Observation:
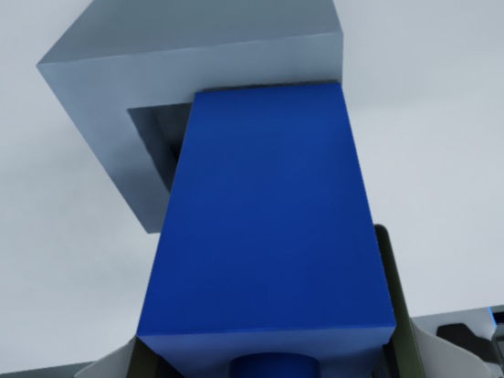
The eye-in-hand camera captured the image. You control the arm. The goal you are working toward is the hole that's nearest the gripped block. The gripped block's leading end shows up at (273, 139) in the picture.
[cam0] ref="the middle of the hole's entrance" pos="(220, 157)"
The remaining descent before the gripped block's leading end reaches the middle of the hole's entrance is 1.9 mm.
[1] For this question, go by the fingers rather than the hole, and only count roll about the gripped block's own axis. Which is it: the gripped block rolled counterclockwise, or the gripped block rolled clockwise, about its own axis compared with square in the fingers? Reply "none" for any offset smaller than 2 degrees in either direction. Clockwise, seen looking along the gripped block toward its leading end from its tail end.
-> none

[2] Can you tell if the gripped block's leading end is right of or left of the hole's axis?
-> right

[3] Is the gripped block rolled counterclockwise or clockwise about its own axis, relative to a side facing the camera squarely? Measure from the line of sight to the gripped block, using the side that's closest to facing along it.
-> counterclockwise

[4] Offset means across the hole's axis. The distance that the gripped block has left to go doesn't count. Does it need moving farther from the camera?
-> Yes.

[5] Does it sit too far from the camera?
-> No.

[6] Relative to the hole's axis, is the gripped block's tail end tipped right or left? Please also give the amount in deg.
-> 0 degrees

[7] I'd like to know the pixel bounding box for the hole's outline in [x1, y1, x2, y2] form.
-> [125, 93, 294, 204]

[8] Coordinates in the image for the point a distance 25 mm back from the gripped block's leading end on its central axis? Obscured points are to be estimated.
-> (273, 197)

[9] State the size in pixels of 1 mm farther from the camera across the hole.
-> 1.9

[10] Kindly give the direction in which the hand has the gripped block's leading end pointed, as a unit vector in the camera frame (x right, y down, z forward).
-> [-0.01, -0.73, 0.68]

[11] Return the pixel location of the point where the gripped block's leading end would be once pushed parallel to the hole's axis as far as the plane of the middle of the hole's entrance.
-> (273, 136)
